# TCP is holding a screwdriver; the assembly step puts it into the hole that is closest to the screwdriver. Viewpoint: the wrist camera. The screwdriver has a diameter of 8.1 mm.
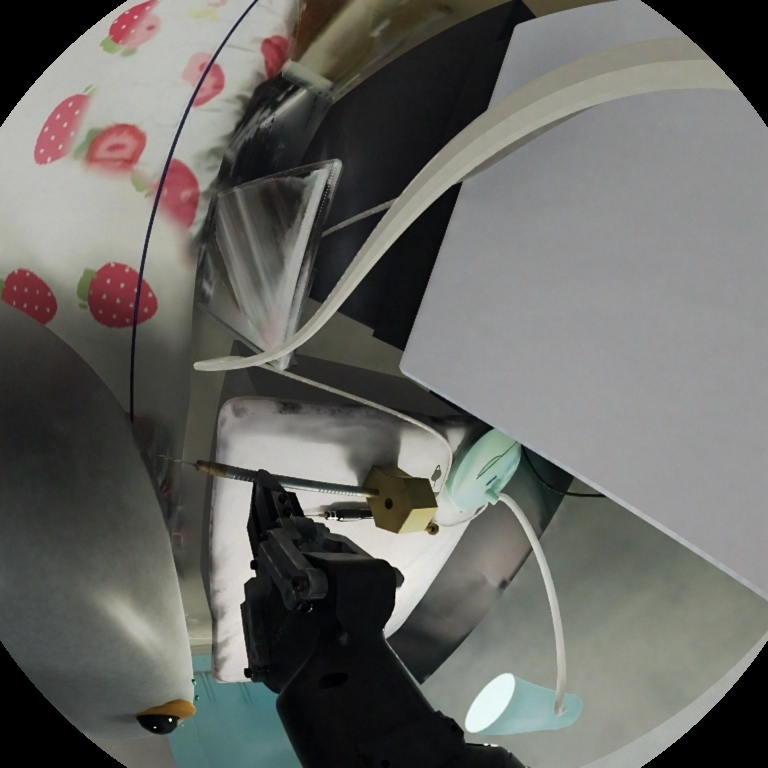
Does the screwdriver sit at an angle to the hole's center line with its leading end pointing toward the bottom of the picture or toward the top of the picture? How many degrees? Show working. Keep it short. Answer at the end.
Leading end at (377, 493)
50 mm back along its center line: (323, 487)
If it were straight, that would be at (323, 491)
The difference has a component of 4.4 px toward the top of the picture
At about 1.4 px/mm, that's 4.4 / 1.4 = 3.1 mm
Its rear end leans asin(3.1 / 50) = 4° that way, so its leading end points toward the bottom of the picture
Answer: Down, 4°
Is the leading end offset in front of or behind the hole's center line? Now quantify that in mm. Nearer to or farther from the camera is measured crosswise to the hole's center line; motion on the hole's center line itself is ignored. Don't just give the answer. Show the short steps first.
Leading end at (377, 493), hole at (388, 503)
Gap along the axis ≈ 8.2 mm
Pushed straight in, it lands at (385, 493)
Its miss has a component of 3.5 px away from the viewer
Scale that way ≈ 0.84 px/mm
Offset = 3.5 / 0.84 = 4.2 mm
Answer: Behind, 4.2 mm
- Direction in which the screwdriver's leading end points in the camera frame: [0.75, 0.28, 0.60]
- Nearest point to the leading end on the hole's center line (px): (381, 503)
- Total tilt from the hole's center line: 4°
